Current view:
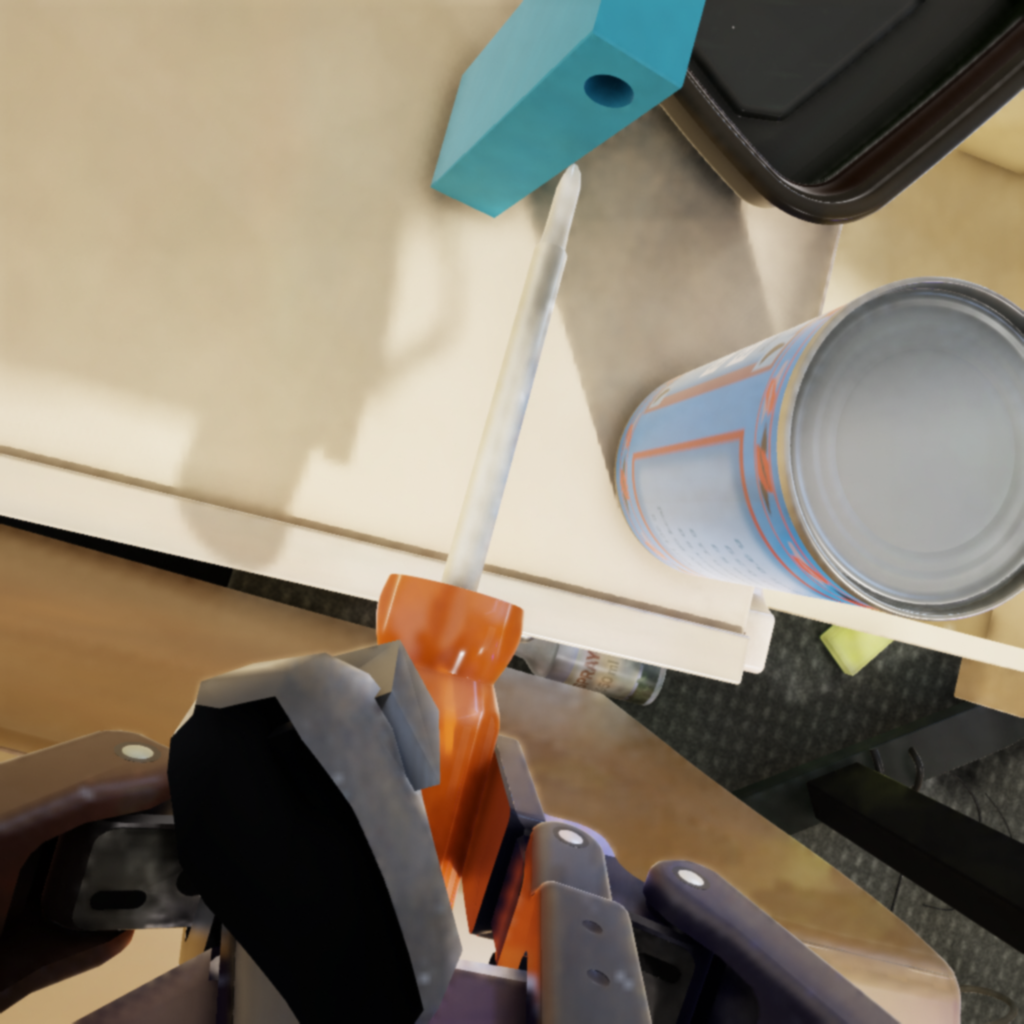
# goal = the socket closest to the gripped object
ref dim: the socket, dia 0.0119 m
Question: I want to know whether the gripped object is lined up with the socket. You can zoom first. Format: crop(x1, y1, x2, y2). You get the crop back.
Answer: crop(470, 50, 770, 350)
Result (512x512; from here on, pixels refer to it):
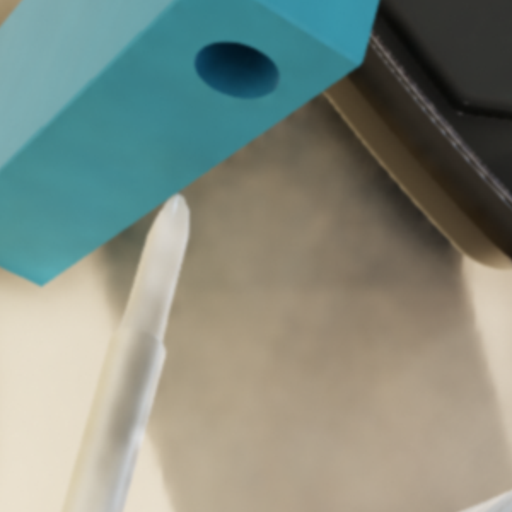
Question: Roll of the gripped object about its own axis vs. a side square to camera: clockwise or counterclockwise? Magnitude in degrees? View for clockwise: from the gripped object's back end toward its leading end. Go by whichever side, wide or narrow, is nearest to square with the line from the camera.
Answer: clockwise, 11 degrees
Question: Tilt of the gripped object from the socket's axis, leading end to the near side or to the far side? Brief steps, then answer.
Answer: If it were straight, the gripped object would be seen about 62° from end-on
It's seen about 55° from end-on
Its back end leans 62 - 55 = 7° to the near side, so its leading end points to the far side
Answer: far side
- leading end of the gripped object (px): (178, 196)
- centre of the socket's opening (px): (236, 71)
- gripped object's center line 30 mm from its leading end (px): (123, 399)
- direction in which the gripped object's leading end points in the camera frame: [0.25, -0.95, 0.20]
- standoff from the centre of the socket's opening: 20.7 mm
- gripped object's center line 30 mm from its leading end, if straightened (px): (119, 411)
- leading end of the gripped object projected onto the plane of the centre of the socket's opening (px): (218, 50)
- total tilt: 8 degrees
